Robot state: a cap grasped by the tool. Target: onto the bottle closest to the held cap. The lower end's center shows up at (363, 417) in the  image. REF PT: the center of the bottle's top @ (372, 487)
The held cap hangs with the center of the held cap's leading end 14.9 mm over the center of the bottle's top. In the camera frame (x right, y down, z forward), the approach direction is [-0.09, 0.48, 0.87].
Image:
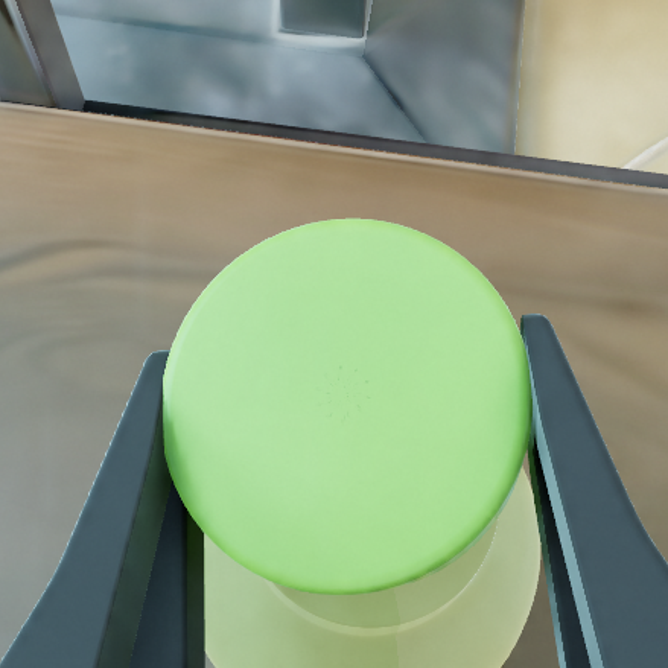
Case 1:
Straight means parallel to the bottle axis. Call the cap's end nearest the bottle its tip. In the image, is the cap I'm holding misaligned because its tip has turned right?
Yes

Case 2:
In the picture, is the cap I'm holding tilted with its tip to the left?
No

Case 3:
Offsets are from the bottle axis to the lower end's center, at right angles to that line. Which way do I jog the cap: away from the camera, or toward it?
toward

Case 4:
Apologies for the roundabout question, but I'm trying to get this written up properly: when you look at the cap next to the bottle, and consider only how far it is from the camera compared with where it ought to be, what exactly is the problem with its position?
It's too far from the camera

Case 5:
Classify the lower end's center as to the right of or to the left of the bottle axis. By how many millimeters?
Left, 3.0 mm

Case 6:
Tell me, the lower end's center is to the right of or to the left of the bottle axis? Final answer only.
Left

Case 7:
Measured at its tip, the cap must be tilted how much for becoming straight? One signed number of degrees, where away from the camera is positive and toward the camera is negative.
-11°
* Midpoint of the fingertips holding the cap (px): (350, 347)
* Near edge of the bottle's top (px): (350, 627)
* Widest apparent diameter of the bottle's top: 265 px
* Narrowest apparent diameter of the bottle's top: 260 px
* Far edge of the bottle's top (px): (391, 365)
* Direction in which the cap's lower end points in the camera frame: [0.07, 0.32, 0.94]
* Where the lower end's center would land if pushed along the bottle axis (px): (360, 446)
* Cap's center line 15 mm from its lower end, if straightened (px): (368, 383)
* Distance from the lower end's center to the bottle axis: 6.9 mm
